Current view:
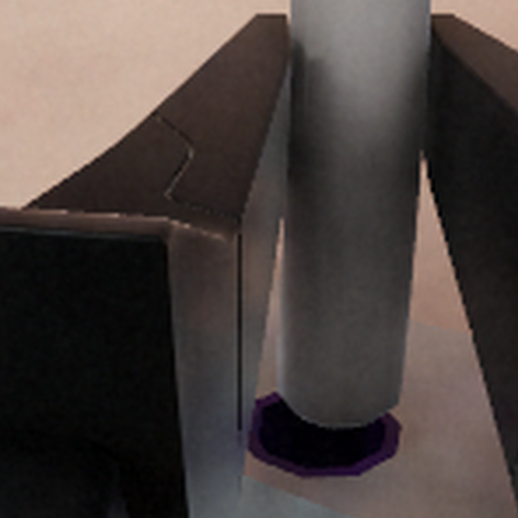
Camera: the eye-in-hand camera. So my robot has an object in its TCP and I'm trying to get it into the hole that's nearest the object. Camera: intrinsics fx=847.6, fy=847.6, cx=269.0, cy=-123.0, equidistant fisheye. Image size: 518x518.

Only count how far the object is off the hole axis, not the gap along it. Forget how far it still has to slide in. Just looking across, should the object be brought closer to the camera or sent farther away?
closer
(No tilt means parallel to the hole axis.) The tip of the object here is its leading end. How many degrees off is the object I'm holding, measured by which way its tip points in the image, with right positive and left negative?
2°
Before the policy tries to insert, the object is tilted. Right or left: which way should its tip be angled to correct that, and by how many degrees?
Left, 2 degrees
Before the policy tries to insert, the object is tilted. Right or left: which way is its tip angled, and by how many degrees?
Right, 2 degrees
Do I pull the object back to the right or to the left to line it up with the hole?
left
